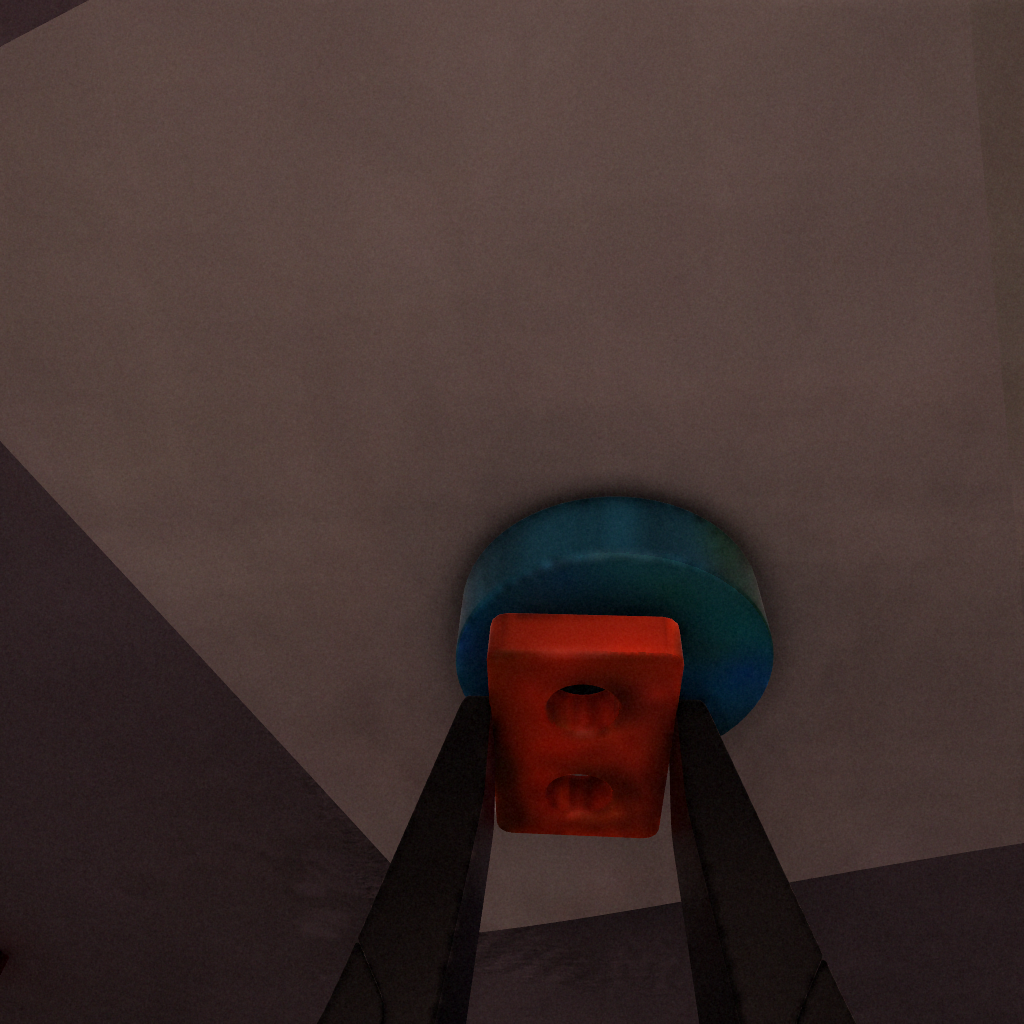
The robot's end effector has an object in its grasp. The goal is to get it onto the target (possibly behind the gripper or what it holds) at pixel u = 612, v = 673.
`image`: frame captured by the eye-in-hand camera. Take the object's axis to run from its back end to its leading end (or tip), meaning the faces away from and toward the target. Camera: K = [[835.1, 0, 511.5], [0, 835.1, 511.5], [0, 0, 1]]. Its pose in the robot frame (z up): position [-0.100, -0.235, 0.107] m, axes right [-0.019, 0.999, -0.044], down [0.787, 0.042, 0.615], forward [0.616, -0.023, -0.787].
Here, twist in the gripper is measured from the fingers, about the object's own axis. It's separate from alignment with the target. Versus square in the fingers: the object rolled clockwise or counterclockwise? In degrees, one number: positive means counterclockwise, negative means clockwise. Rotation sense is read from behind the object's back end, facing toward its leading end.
-1
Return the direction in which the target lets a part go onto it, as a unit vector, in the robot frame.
[0.00, 0.00, -1.00]
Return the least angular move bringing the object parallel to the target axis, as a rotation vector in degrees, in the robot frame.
[-1, 0, 0]
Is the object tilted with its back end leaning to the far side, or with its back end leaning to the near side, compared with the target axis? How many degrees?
0°
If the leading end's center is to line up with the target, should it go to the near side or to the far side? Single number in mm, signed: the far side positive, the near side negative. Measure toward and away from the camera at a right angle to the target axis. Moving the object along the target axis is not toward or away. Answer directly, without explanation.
3
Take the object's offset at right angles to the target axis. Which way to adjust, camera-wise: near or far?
Far.
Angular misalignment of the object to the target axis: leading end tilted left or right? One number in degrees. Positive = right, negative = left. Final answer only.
1
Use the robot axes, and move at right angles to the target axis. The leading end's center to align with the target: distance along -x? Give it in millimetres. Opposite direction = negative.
-2
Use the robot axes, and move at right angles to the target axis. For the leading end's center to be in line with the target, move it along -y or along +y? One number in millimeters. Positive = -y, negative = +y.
-6
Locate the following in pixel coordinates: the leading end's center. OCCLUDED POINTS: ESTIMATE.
(580, 715)
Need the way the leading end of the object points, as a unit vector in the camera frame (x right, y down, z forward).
[0.06, -0.62, 0.79]
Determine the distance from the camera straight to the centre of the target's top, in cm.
14.0 cm
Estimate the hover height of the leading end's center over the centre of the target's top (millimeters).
11 mm
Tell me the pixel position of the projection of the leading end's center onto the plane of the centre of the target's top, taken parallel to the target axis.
(579, 661)
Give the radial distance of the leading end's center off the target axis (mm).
6 mm
